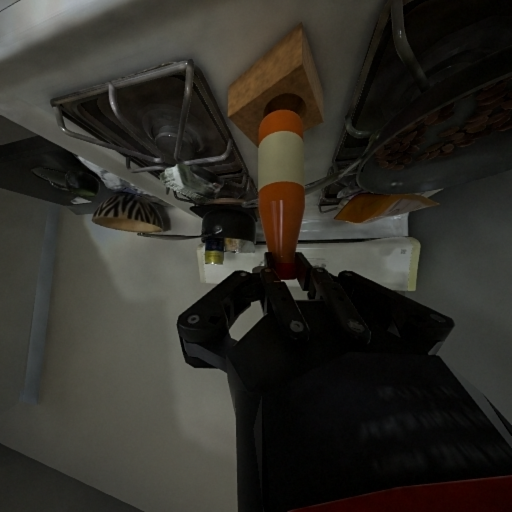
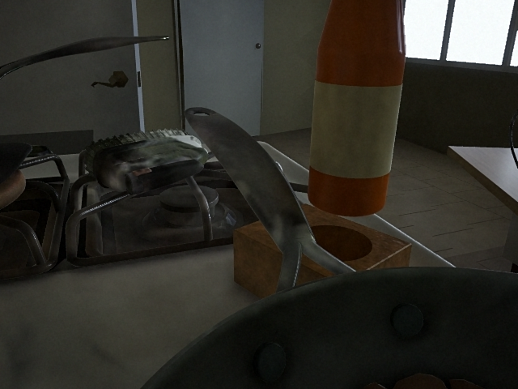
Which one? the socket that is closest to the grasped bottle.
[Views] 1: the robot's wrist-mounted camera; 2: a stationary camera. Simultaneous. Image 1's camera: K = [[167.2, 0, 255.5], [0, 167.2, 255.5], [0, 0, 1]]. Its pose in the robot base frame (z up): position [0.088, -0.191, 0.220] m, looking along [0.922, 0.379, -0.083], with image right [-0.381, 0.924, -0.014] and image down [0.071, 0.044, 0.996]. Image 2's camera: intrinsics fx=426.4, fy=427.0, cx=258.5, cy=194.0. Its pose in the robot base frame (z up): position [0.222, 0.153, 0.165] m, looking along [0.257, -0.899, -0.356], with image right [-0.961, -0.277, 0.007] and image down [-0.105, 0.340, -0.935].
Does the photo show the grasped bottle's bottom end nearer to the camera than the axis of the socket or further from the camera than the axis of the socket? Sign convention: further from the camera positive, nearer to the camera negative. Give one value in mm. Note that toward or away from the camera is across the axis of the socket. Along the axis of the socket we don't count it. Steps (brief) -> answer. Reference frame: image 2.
Image 2: leading end at (345, 203), socket at (332, 241)
Image 1: leading end at (280, 128), socket at (284, 115)
Let g be the gap along the axis, d the offset away from image 2's camera, and s the offset to the right in image 2
s ≈ 6.2 mm
In image 2 it looks 24.9 mm out along the axis: 0.89 g + 0.45 d - 0.01 s = 24.9
In image 1 it looks -4.4 mm across the axis (right is positive): -0.89 d + 0.47 s = -4.4
Solving: g = 23.9 mm, d = 8.2 mm
So: 8.2
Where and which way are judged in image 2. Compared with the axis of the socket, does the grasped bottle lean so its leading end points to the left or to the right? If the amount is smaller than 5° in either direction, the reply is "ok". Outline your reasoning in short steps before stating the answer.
Leading end at (345, 203)
50 mm back along its center line: (353, 124)
If it were straight, that would be at (352, 124)
The difference has a component of 1.5 px to the right
At about 1.73 px/mm, that's 1.5 / 1.73 = 0.9 mm
Its rear end leans asin(0.9 / 50) = 1° that way, so its leading end points to the left
So: ok
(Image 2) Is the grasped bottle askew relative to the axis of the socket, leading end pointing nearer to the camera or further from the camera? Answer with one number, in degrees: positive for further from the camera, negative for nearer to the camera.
0
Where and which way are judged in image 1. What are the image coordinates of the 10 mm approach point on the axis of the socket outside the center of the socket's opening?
(284, 123)
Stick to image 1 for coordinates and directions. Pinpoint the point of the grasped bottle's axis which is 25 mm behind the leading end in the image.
(280, 149)
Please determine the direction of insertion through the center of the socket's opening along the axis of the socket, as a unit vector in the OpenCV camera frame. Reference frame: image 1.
[0.01, -1.00, 0.08]
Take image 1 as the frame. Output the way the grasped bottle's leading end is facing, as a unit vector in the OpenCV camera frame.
[0.00, -1.00, 0.10]
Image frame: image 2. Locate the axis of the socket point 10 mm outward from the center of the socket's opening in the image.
(333, 227)
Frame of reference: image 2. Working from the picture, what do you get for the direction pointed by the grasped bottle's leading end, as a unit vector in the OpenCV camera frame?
[-0.02, 0.93, 0.36]
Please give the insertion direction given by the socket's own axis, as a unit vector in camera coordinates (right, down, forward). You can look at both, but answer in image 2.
[-0.01, 0.93, 0.36]
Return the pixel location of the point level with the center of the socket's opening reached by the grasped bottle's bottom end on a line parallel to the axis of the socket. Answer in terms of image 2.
(342, 237)
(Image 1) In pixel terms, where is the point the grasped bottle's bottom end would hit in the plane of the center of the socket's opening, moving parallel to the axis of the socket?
(280, 108)
